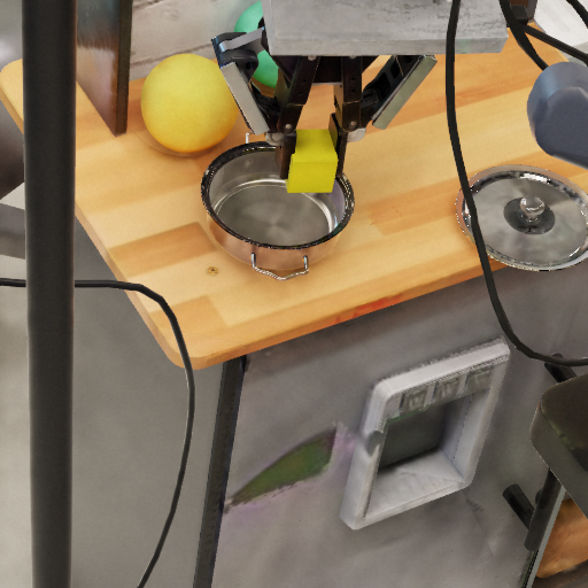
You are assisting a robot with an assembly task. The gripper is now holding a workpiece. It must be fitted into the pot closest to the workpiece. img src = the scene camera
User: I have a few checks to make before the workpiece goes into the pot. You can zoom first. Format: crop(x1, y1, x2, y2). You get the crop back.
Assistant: crop(150, 60, 480, 390)
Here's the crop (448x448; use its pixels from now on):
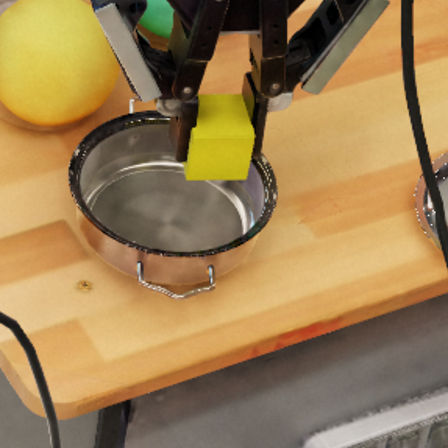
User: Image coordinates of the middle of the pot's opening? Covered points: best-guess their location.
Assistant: [173, 181]
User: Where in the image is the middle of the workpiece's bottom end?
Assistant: [212, 159]
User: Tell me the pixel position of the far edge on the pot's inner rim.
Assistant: [184, 114]
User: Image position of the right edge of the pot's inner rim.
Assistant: [273, 197]
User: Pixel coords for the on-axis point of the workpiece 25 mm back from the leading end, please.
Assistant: [218, 121]
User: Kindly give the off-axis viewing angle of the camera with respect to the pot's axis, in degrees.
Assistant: 46°
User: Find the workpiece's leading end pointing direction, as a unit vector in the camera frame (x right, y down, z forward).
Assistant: [-0.12, 0.67, 0.73]
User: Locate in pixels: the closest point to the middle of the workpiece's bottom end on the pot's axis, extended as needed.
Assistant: [177, 152]
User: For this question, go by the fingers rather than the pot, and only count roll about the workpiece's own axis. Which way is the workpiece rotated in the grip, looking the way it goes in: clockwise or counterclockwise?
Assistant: clockwise
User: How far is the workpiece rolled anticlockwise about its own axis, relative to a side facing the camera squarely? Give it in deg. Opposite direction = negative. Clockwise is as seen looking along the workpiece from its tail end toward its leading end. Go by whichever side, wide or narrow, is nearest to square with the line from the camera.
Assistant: 15
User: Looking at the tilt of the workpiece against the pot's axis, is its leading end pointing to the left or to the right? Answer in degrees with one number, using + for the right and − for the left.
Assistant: 0
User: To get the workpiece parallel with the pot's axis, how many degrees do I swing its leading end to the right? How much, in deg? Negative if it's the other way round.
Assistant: 0
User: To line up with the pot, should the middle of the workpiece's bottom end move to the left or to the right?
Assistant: left
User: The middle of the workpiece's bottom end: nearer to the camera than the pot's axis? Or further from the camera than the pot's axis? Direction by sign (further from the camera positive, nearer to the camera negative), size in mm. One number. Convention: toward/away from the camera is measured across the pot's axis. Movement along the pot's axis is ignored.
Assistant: -0.5
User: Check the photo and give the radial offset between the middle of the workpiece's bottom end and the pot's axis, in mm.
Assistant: 16.4 mm
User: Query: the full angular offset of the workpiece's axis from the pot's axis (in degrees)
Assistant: 1°
